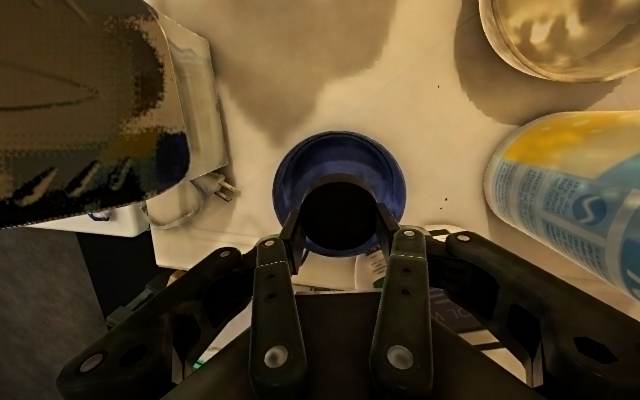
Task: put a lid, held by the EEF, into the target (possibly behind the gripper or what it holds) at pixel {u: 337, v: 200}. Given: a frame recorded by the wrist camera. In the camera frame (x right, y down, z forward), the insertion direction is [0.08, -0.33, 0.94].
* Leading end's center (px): [338, 207]
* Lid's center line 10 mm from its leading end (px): [339, 215]
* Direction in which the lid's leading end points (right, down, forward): [0.07, -0.45, 0.89]
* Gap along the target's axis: 30.0 mm
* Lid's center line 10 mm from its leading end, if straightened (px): [338, 213]
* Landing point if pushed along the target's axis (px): [338, 193]
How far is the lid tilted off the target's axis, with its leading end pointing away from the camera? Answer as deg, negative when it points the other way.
-8
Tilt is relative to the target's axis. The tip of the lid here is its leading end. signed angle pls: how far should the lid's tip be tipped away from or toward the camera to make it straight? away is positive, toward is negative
+8°
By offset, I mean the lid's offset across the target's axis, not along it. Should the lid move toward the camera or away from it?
away
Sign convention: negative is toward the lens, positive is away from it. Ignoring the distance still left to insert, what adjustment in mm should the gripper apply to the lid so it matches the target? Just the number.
5.5
